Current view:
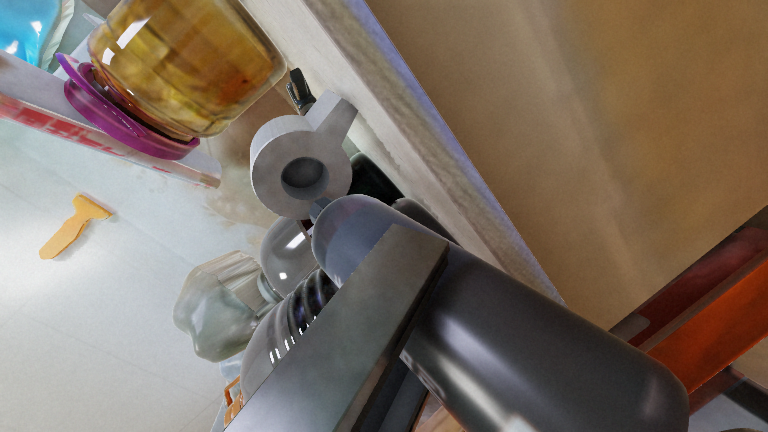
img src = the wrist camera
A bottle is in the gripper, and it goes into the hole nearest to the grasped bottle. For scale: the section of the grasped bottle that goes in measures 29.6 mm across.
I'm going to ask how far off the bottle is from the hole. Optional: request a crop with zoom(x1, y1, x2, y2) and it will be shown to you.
zoom(250, 120, 410, 280)
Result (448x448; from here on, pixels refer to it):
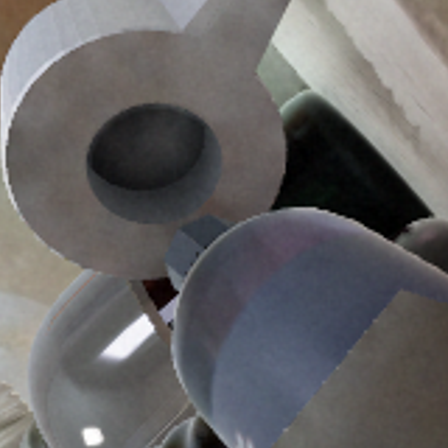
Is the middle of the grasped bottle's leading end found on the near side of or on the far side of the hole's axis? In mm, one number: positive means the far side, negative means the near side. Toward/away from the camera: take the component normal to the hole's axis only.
15.9
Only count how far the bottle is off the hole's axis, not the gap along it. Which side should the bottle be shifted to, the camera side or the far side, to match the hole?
The camera side, 15.9 mm.
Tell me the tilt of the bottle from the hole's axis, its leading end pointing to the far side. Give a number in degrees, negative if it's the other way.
0
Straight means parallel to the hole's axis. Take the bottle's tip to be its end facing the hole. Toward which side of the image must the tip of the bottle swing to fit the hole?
Right
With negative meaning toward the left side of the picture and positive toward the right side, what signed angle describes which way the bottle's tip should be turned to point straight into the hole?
+16°
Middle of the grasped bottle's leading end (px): (204, 254)
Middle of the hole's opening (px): (157, 166)
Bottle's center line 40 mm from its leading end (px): (302, 333)
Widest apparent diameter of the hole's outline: 137 px
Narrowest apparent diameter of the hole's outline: 121 px
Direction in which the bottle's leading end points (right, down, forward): [-0.65, -0.41, 0.64]
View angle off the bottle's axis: 38°
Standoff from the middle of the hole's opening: 19.3 mm
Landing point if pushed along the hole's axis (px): (187, 215)
